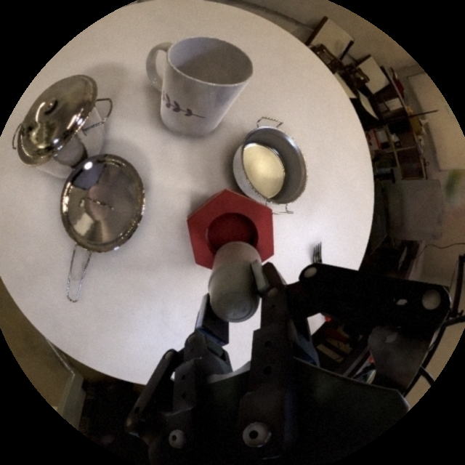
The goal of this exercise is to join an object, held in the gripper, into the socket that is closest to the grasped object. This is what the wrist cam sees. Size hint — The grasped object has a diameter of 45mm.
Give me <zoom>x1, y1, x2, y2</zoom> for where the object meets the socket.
<zoom>150, 160, 360, 370</zoom>
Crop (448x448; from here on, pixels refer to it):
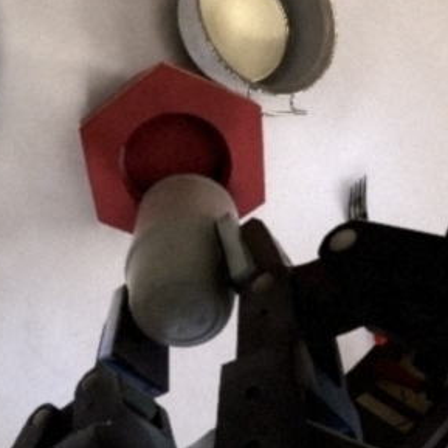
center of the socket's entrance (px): (176, 168)
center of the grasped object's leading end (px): (187, 222)
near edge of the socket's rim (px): (171, 112)
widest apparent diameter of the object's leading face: 101 px
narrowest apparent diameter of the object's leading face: 94 px
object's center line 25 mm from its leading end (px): (185, 244)
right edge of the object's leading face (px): (237, 218)
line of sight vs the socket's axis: 21°
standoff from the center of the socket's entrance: 5.5 mm
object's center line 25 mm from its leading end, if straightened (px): (190, 253)

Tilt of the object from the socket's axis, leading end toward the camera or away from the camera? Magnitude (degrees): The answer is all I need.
9° away

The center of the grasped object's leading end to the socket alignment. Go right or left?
left

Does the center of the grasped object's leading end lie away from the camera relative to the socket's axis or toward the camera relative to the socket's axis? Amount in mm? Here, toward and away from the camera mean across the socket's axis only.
24.1 mm away

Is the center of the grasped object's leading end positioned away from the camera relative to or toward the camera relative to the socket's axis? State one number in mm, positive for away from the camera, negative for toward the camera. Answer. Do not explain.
+24.1

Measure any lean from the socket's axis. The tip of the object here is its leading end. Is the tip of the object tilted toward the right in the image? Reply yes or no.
yes

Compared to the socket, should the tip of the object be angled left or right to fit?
Left.
